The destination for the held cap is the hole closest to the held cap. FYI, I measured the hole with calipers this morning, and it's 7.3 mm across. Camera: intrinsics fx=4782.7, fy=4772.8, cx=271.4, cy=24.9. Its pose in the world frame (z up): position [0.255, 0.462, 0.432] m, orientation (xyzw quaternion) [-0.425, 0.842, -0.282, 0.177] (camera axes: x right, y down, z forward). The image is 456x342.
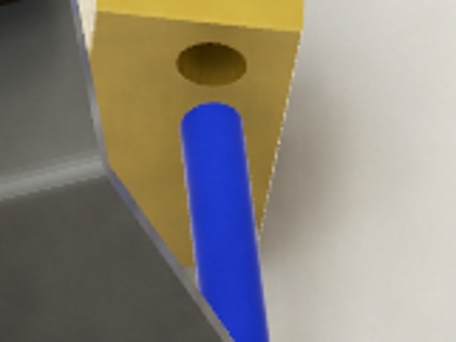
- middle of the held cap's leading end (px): x=210, y=121
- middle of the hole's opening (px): x=211, y=64
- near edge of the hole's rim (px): x=212, y=42
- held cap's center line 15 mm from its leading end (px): x=224, y=234
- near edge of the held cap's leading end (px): x=211, y=100
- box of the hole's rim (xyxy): [175, 42, 247, 86]
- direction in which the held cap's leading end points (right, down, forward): [-0.10, -0.76, 0.64]
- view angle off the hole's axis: 52 degrees
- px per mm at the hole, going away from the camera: 5.9
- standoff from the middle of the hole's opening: 6.2 mm
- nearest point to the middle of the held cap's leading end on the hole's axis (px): x=208, y=111
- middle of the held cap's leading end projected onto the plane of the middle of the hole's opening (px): x=213, y=74
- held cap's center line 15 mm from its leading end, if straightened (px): x=204, y=238
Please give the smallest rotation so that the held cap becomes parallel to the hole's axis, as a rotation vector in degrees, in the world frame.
[-1, -1, -8]
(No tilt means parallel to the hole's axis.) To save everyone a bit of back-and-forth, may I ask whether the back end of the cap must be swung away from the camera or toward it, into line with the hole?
Away
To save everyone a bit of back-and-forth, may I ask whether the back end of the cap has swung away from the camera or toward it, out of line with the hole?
Toward
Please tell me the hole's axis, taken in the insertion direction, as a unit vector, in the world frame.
[0.79, -0.61, 0.00]
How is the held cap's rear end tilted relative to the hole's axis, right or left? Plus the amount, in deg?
8 degrees right
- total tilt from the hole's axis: 8 degrees
